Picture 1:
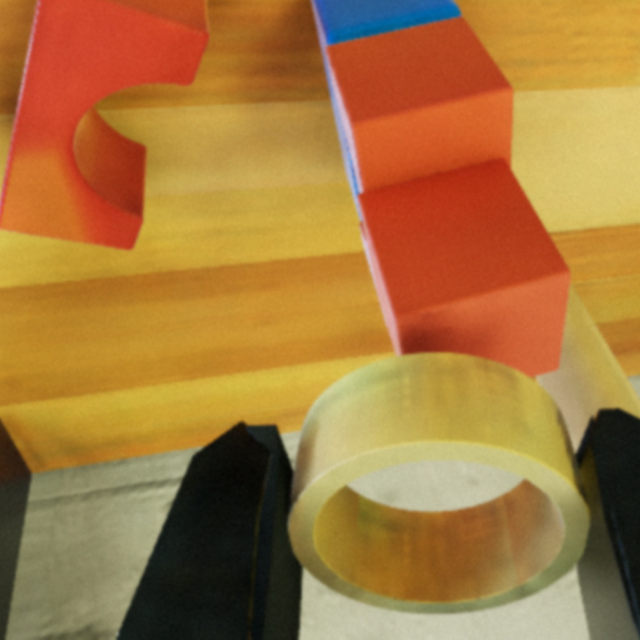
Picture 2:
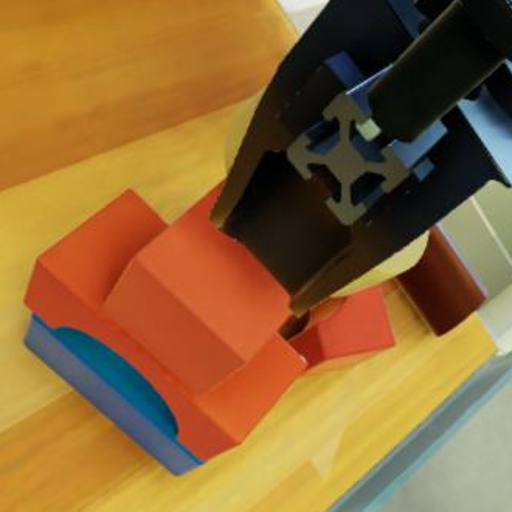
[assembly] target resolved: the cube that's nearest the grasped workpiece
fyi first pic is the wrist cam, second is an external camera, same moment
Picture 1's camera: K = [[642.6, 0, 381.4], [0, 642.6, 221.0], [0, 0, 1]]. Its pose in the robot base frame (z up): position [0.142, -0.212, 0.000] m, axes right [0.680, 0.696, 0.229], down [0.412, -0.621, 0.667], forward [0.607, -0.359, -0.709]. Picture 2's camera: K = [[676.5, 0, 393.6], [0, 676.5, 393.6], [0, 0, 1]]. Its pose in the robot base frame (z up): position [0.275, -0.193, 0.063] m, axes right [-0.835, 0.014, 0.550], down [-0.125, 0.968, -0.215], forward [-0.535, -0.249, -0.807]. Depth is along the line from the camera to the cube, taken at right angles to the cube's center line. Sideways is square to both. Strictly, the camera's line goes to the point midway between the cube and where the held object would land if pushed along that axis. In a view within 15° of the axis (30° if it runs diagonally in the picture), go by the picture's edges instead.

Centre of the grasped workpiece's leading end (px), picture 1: (432, 447)
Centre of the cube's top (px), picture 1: (486, 348)
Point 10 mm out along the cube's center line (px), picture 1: (508, 398)
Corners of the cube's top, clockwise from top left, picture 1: (395, 320), (574, 271), (561, 371), (412, 414)
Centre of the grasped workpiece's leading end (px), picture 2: (308, 198)
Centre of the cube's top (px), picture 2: (237, 266)
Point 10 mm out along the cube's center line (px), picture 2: (256, 247)
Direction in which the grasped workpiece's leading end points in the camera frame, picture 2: [-0.77, 0.22, 0.60]
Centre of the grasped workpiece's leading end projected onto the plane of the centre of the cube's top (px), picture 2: (278, 228)
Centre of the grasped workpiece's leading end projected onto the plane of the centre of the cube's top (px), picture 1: (408, 369)

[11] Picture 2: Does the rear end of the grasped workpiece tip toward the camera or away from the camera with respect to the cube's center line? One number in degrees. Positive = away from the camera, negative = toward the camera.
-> 13

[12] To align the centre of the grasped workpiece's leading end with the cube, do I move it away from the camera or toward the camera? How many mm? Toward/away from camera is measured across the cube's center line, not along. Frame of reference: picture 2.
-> Toward, 14.0 mm

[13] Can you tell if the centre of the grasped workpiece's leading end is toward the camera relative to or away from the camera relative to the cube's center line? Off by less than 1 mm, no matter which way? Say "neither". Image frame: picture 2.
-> Away
